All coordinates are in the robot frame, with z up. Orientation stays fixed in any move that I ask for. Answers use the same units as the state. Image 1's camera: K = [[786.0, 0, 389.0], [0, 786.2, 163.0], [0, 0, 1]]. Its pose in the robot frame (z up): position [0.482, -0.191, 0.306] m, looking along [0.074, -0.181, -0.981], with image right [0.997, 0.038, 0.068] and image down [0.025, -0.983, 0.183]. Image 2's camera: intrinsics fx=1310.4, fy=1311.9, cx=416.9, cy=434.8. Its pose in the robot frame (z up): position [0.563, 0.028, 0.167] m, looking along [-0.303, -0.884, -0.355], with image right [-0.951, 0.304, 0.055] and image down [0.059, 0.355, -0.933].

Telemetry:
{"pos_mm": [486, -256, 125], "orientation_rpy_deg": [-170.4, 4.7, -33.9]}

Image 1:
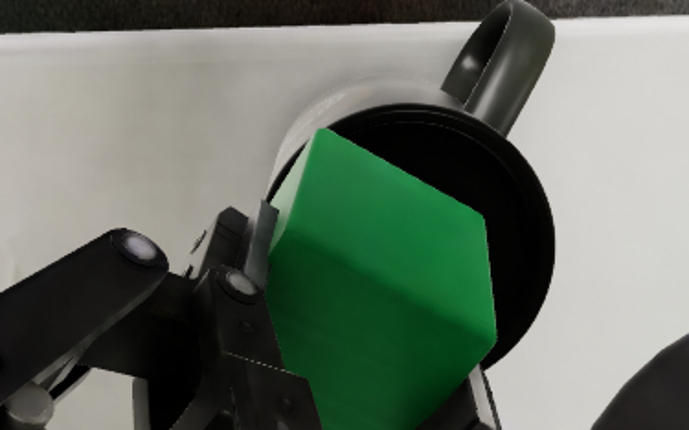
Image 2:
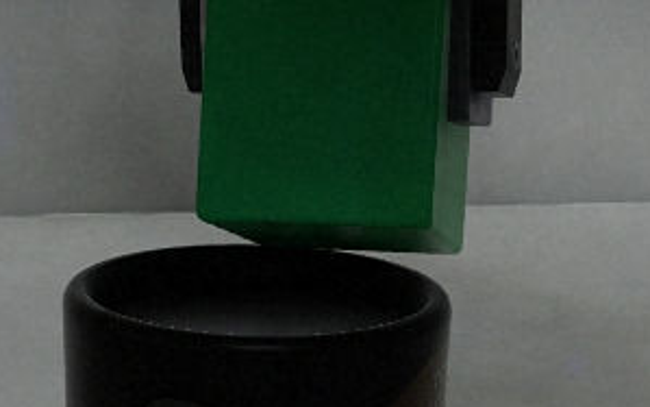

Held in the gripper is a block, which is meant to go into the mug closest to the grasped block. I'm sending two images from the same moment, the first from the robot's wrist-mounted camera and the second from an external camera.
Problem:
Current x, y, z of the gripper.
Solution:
[486, -256, 125]
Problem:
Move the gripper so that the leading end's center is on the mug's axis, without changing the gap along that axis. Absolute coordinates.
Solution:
[501, -265, 125]
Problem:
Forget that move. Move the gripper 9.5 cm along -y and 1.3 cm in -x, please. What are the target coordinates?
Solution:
[473, -351, 125]
